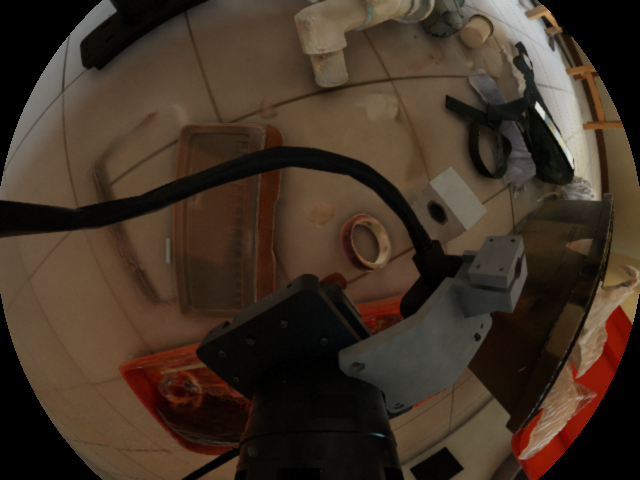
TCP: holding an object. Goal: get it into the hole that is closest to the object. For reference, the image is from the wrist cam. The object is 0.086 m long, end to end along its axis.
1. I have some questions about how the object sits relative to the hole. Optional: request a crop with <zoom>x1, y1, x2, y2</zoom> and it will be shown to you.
<zoom>290, 140, 460, 310</zoom>
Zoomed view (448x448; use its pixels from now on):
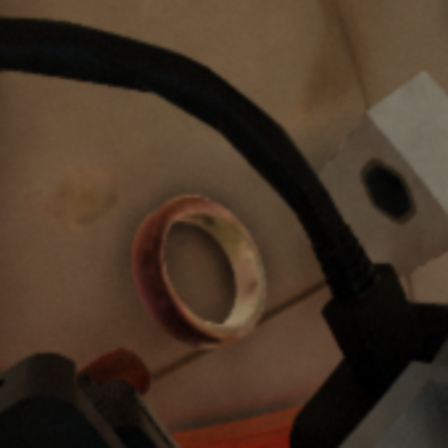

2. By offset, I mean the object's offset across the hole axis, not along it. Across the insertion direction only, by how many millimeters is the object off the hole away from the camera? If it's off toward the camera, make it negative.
+6 mm

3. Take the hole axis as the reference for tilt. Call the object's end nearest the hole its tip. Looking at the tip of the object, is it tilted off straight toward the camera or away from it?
Toward

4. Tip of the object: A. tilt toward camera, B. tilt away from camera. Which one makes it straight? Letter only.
B

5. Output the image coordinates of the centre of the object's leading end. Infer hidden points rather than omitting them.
(144, 361)

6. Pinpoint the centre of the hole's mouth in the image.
(387, 192)

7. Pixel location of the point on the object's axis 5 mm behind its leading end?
(131, 371)

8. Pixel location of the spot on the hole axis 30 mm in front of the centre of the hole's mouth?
(328, 238)

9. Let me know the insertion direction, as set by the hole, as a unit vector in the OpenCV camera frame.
[0.83, -0.55, 0.11]

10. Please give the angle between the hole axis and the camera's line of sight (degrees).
55

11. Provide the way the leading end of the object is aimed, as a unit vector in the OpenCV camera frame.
[0.81, -0.59, -0.04]

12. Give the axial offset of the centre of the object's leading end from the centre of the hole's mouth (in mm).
101

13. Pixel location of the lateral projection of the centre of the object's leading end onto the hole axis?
(152, 368)

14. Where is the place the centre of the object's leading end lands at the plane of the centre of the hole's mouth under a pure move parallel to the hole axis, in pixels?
(374, 191)

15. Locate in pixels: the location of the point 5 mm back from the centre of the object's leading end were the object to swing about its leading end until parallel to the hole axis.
(130, 371)
